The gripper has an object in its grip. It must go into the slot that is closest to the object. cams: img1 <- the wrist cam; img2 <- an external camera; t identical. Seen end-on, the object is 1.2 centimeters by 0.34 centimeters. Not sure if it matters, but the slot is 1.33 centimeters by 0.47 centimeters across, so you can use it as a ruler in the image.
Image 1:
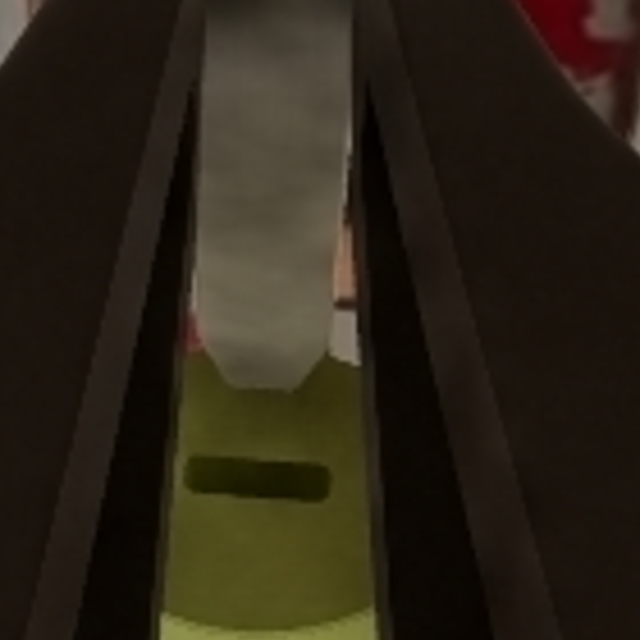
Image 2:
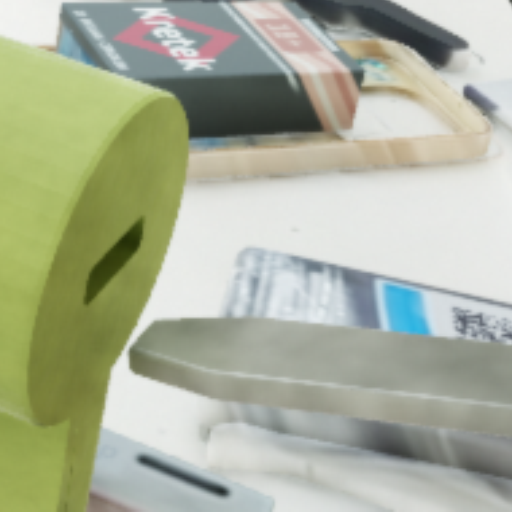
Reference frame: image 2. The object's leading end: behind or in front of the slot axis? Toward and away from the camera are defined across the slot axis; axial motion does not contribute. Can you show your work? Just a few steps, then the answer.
Image 2: leading end at [139, 345], slot at [115, 259]
Image 1: leading end at [262, 376], slot at [257, 478]
Let g be the gap along the axis, d the offset away from image 2's camera, and s the offset downward in image 2
s ≈ 7.3 mm
In image 2 it looks 5.7 mm out along the axis: 0.95 g + 0.3 d - 0.01 s = 5.7
In image 1 it looks 0.3 mm across the axis (right is positive): -0.74 d + 0.67 s = 0.3
Solving: g = 4.1 mm, d = 6.2 mm
So: behind
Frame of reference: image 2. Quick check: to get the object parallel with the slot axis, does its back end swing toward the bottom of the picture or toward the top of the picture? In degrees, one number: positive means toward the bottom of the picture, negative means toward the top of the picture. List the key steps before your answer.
Leading end at [139, 345]
30 mm back along its center line: [412, 377]
If it were straight, that would be at [408, 452]
The difference has a component of 72.0 px toward the top of the picture
At about 10.4 px/mm, that's 72.0 / 10.4 = 6.9 mm
Its back end leans asin(6.9 / 30) = 13° that way, so its leading end points toward the bottom of the picture
So: +13
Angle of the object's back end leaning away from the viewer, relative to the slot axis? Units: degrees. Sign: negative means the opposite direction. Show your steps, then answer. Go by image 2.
If it were straight, the object would be seen about 75° from end-on
It's seen about 63° from end-on
Its back end leans 75 - 63 = 12° toward the viewer, so its leading end points away from the viewer
So: -12
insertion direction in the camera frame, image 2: [-0.92, -0.30, 0.25]
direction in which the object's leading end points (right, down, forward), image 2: [-0.92, -0.01, 0.39]
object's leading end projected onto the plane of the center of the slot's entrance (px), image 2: [105, 331]
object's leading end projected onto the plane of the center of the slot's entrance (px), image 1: [262, 404]
